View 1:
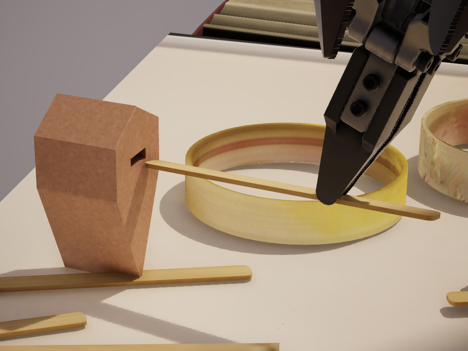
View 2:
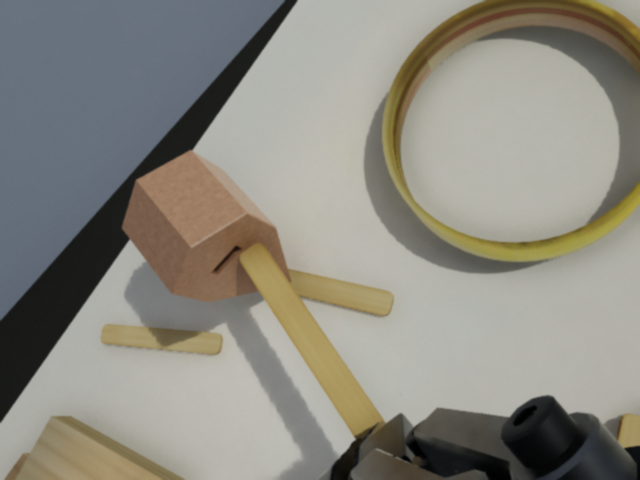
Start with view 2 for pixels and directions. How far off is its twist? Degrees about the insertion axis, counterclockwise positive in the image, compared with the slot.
-13

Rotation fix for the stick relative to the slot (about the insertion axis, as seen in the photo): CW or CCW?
CCW

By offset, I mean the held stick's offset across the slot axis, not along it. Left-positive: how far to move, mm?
8 mm

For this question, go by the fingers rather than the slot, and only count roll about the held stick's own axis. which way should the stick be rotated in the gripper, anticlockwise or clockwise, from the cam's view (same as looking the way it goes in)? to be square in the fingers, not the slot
anticlockwise

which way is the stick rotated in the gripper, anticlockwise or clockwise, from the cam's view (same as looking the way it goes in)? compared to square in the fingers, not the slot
clockwise

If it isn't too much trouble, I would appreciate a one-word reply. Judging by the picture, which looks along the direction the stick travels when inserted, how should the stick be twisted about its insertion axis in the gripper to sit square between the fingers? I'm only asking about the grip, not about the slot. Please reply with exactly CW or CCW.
CCW

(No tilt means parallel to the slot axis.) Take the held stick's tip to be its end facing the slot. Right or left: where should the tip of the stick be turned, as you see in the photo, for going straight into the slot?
left

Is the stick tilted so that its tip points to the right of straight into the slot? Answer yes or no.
yes

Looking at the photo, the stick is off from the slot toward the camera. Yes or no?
No
